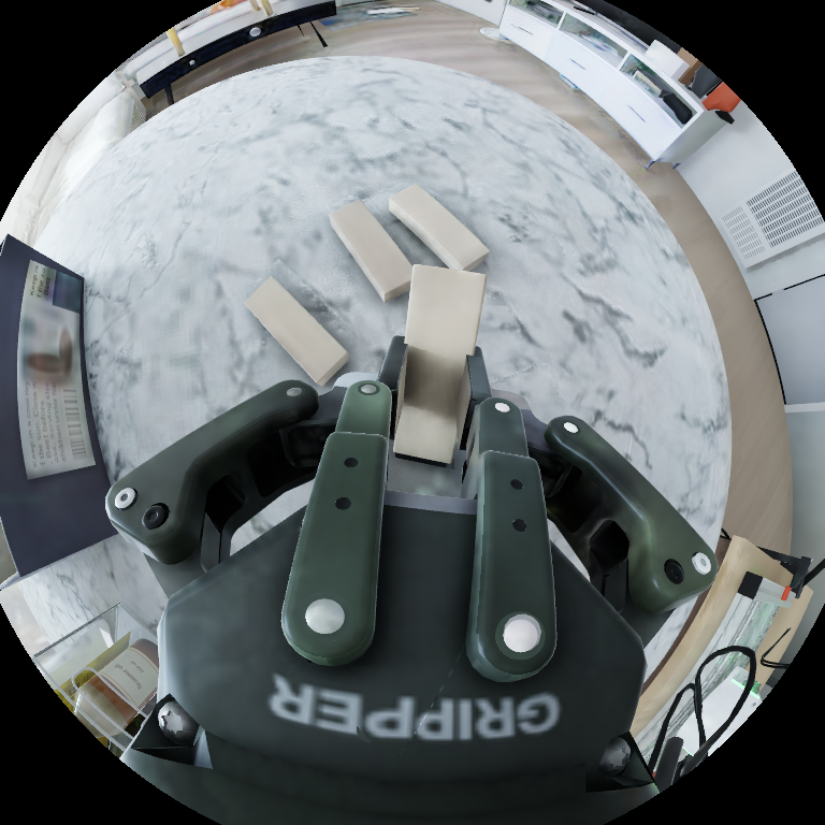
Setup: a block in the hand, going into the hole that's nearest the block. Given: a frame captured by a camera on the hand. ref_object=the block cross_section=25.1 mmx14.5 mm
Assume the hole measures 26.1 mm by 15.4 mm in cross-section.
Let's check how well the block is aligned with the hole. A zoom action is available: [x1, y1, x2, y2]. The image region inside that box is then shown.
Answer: [290, 200, 560, 470]
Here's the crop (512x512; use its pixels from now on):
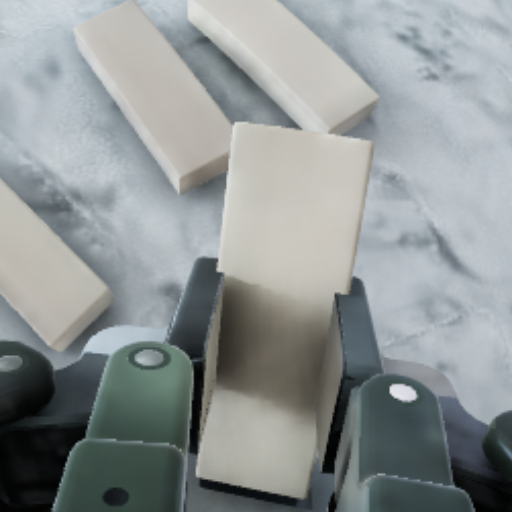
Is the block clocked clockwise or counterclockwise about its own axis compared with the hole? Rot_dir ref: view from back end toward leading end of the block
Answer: clockwise
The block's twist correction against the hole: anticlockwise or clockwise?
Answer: The twist correction is anticlockwise.
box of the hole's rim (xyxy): [198, 449, 313, 510]
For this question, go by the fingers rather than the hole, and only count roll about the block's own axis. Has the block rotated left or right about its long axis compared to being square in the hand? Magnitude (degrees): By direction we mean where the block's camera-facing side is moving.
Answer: left, 8°
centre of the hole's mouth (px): (257, 479)
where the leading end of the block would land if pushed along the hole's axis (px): (254, 478)
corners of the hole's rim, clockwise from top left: (204, 449), (309, 471), (313, 510), (198, 487)
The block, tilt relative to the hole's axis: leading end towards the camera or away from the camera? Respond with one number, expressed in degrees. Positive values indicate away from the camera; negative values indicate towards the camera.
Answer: 0
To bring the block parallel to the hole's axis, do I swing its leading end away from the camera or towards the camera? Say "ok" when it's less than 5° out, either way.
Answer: ok
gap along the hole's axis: 1.7 mm
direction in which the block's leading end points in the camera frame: [-0.11, 0.88, 0.45]
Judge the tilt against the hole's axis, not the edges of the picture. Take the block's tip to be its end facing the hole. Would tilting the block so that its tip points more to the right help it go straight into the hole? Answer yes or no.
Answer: no
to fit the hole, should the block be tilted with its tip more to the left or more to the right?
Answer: left
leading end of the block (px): (255, 472)
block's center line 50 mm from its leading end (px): (288, 258)
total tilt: 6°
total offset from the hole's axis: 0.7 mm
